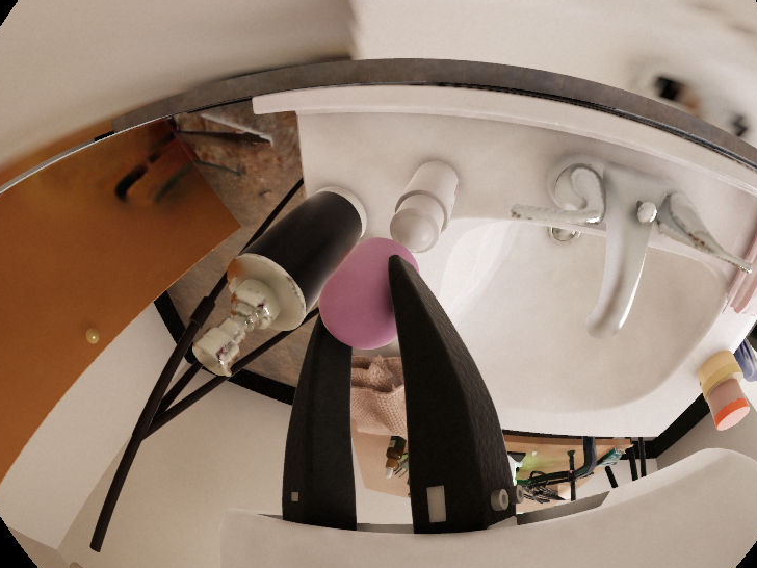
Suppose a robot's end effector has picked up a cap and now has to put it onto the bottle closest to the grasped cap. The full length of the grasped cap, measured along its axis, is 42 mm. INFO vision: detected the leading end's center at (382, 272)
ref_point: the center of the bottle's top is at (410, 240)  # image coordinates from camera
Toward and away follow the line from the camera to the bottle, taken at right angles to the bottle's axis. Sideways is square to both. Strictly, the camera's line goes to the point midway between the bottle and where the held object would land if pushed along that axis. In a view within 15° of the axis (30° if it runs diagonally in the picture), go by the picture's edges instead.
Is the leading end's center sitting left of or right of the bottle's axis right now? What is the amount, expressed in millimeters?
Left, 5.7 mm
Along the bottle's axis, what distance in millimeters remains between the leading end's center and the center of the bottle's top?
34.0 mm
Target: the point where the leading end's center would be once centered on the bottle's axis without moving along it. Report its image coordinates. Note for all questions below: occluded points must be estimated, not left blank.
(394, 273)
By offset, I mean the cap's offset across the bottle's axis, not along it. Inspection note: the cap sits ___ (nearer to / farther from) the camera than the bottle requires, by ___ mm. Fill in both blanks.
Farther from, 2.5 mm
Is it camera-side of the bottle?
No.
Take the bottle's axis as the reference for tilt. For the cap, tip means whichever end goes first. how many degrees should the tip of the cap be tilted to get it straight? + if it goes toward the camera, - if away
+6°
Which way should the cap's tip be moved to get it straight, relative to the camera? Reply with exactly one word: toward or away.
toward
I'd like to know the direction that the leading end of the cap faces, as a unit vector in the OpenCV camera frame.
[0.25, -0.47, 0.84]
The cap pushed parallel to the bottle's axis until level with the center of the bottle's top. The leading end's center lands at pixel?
(399, 239)
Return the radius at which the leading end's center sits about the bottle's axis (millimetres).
6.2 mm
